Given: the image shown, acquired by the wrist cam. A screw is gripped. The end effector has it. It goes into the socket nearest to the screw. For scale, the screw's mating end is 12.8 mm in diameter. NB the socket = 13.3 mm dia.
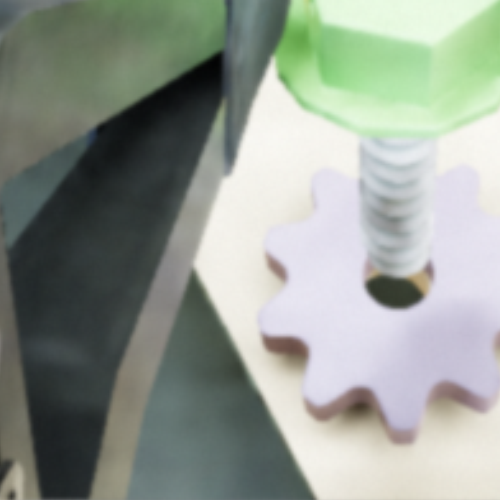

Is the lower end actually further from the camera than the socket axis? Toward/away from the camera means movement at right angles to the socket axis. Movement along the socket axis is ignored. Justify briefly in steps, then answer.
Lower end at (398, 249), socket at (398, 273)
Gap along the axis ≈ 25.0 mm
Pushed straight in, it lands at (398, 310)
Its miss has a component of 37.1 px nearer to the camera
Scale that way ≈ 5.31 px/mm
Offset = 37.1 / 5.31 = 7.0 mm
Final answer: No
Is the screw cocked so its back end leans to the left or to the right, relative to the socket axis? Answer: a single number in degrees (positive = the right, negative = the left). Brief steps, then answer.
Lower end at (398, 249)
50 mm back along its center line: (405, 26)
If it were straight, that would be at (398, 73)
The difference has a component of 7.2 px to the right
At about 7.62 px/mm, that's 7.2 / 7.62 = 0.9 mm
Its back end leans asin(0.9 / 50) = 1° that way, so its lower end points to the left
Final answer: 1
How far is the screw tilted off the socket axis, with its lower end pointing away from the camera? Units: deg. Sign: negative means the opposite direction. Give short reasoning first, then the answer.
If it were straight, the screw would be seen about 25° from end-on
It's seen about 35° from end-on
Its back end leans 35 - 25 = 10° further from the camera, so its lower end points nearer to the camera
Final answer: -10
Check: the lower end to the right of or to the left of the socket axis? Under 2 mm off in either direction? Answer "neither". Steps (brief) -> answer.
Lower end at (398, 249), socket at (398, 273)
Gap along the axis ≈ 25.0 mm
Pushed straight in, it lands at (398, 310)
Its miss has a component of 0.4 px to the right
Scale that way ≈ 5.39 px/mm
Offset = 0.4 / 5.39 = 0.1 mm
Final answer: neither
